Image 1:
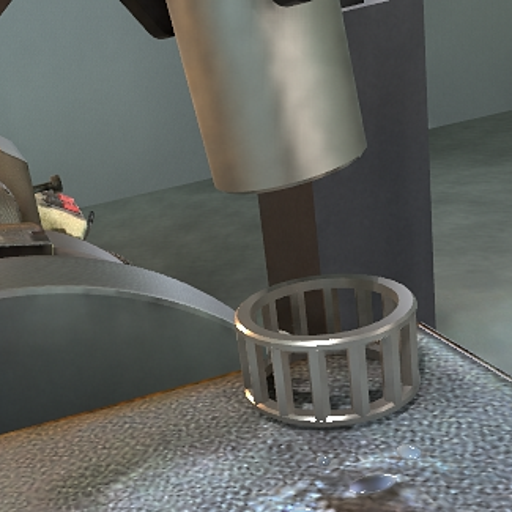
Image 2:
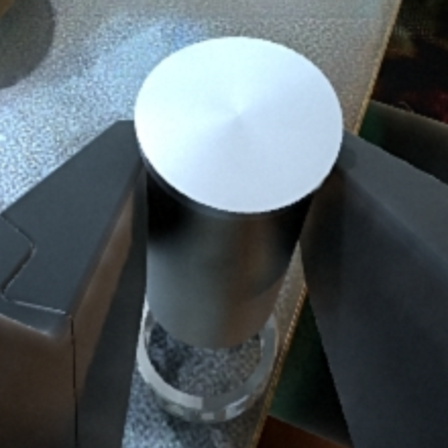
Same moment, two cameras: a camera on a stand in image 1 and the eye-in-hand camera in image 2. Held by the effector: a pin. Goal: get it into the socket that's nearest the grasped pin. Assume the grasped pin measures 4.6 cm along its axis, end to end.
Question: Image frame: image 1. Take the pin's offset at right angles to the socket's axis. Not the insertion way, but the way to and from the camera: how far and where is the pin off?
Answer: 1 mm too close to the camera
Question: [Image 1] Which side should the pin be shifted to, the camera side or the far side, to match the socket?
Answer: The far side, 1 mm.
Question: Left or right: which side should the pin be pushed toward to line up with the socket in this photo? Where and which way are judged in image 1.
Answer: right
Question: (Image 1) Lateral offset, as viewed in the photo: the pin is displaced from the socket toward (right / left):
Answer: Left
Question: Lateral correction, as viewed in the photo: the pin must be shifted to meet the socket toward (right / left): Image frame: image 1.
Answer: Right
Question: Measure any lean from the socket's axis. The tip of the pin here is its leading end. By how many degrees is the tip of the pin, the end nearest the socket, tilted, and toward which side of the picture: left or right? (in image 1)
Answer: 6° to the right
